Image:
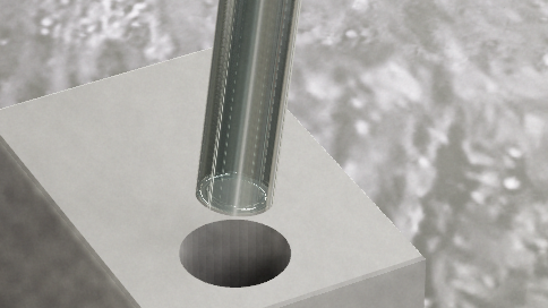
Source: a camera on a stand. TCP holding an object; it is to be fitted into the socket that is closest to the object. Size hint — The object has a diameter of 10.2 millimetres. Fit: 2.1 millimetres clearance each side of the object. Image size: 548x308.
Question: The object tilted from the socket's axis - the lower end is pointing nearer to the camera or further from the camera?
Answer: nearer

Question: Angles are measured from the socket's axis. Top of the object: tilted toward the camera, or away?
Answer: Away

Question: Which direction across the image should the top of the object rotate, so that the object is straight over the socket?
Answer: Left

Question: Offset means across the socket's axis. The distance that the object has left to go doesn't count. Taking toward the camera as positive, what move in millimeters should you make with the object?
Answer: 3.8 mm

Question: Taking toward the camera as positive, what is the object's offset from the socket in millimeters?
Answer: -3.8 mm

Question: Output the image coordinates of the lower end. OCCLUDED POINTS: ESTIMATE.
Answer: (234, 195)

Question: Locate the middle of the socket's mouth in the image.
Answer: (235, 253)

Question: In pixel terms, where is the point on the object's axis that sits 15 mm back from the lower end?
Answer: (247, 93)

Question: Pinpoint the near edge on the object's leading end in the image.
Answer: (235, 216)

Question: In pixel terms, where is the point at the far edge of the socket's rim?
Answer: (235, 219)

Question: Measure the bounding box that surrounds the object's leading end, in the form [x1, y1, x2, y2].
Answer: [194, 174, 274, 216]

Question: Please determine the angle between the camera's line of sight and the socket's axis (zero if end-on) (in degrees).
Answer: 52

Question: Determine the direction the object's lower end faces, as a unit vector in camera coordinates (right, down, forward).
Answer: [-0.15, 0.83, 0.53]

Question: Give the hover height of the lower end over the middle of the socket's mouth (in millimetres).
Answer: 6.4

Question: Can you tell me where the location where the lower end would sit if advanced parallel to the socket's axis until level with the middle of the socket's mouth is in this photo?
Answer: (234, 235)

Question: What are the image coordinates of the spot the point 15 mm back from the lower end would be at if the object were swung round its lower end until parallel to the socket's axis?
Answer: (234, 99)
